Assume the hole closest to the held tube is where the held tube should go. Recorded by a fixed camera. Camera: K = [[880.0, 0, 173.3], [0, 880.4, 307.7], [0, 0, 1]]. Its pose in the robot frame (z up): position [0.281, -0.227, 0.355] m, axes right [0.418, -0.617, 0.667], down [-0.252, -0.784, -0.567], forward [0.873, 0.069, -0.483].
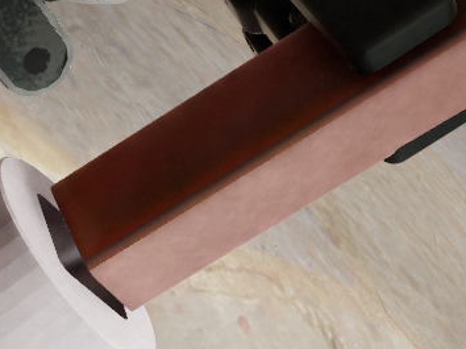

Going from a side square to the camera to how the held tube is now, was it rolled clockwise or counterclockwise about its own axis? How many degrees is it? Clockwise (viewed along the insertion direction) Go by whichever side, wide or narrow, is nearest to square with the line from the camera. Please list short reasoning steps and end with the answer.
Across its leading end, its midline runs from (72, 208) to (113, 295)
Square to the camera, that would run from (60, 200) to (122, 299)
So it's rolled about 35° clockwise
Answer: clockwise, 35°

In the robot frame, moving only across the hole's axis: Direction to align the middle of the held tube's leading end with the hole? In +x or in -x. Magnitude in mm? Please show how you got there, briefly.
Move down in the image ≈ -0.1 mm, along [0.14, -0.98, -0.12]
Move away from the camera ≈ 0.0 mm, along [0.95, 0.16, -0.28]
x: -0.1 × 0.14 + 0.0 × 0.95 = 0.0 mm
Answer: 0.0 mm

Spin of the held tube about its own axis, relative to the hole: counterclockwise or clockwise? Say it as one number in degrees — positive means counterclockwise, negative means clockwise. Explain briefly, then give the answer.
Across its leading end, its midline runs from (72, 208) to (113, 295)
Matched to the hole, that would run from (78, 214) to (107, 289)
So it's rolled about 13° counterclockwise
Answer: 13

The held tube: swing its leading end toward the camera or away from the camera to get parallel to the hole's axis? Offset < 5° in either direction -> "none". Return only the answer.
none

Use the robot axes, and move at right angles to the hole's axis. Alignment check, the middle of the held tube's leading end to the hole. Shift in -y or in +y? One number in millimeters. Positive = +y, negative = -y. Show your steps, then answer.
Move down in the image ≈ -0.1 mm, along [0.14, -0.98, -0.12]
Move away from the camera ≈ 0.0 mm, along [0.95, 0.16, -0.28]
y: -0.1 × -0.98 + 0.0 × 0.16 = 0.1 mm
Answer: 0.1

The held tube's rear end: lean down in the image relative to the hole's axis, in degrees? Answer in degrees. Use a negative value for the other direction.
4

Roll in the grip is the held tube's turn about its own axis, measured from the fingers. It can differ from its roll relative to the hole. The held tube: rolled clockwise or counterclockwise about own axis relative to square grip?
counterclockwise

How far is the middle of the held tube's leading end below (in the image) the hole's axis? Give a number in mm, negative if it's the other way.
0.1

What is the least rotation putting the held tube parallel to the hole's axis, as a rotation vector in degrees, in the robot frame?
[-3, -5, 1]

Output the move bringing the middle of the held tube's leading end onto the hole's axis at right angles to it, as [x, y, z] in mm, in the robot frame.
[-0.1, 0.1, 0.0]

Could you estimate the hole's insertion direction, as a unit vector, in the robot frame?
[-0.30, 0.07, -0.95]

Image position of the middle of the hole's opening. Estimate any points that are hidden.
(82, 256)

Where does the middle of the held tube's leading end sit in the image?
(92, 250)

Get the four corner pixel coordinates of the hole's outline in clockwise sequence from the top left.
(34, 188), (100, 248), (130, 324), (61, 266)

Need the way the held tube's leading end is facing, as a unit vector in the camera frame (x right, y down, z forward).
[-0.85, 0.51, 0.13]

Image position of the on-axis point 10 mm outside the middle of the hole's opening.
(119, 229)

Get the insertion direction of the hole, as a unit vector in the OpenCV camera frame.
[-0.80, 0.56, 0.21]

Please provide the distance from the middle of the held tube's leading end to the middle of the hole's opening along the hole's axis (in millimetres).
2.4 mm

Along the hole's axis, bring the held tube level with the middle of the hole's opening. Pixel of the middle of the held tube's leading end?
(83, 257)

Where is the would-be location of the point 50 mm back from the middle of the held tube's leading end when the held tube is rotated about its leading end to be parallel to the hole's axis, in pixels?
(286, 108)
